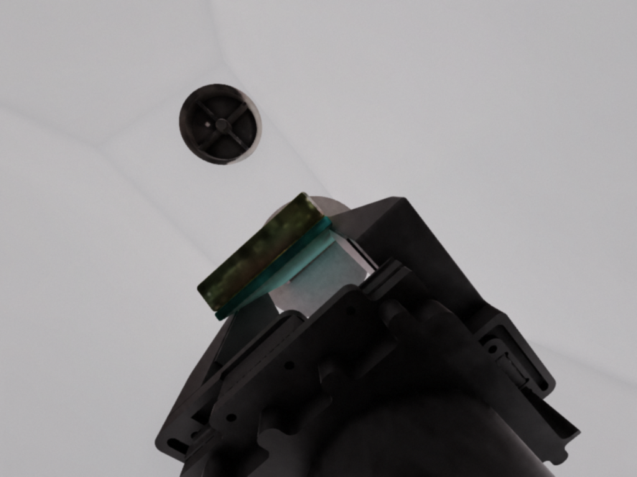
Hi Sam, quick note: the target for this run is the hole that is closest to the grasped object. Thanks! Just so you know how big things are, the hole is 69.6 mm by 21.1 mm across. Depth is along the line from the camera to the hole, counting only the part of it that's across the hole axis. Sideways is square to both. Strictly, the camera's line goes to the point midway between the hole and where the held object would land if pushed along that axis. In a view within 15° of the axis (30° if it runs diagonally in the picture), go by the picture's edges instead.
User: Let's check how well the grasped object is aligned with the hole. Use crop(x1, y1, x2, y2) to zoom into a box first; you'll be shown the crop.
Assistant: crop(190, 140, 410, 360)
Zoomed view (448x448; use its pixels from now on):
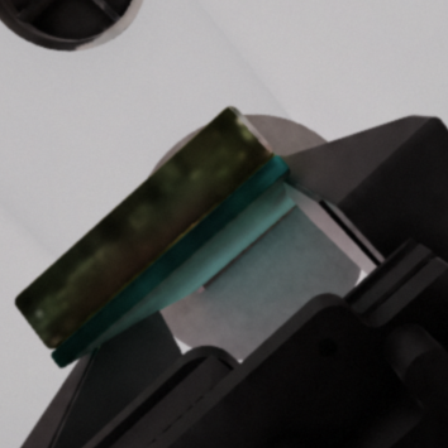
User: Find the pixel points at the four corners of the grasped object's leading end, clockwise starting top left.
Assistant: [171, 258], [277, 165], [305, 196], [197, 290]
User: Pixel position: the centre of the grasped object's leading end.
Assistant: [237, 228]
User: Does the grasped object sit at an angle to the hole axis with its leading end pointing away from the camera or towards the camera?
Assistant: Away
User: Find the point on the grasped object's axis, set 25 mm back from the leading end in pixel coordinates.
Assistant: [226, 229]
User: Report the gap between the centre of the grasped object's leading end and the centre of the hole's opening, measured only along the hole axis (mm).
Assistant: 3.5
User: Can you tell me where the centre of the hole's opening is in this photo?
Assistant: [239, 229]
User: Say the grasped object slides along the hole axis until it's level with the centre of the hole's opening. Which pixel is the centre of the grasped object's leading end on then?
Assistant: [239, 229]
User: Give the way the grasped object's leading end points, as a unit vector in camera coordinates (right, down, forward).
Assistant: [0.13, 0.05, 0.99]
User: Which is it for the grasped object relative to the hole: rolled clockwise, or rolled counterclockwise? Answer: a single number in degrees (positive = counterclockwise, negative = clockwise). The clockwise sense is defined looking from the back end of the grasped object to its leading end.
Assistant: -1
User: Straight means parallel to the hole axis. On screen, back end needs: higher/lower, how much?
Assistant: Higher, 6°
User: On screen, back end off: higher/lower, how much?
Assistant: Lower, 6°
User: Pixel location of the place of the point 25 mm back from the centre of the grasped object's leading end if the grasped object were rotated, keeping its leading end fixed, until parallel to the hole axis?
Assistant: [218, 219]
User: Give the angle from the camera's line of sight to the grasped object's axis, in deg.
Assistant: 11
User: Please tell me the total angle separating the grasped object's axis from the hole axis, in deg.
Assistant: 13
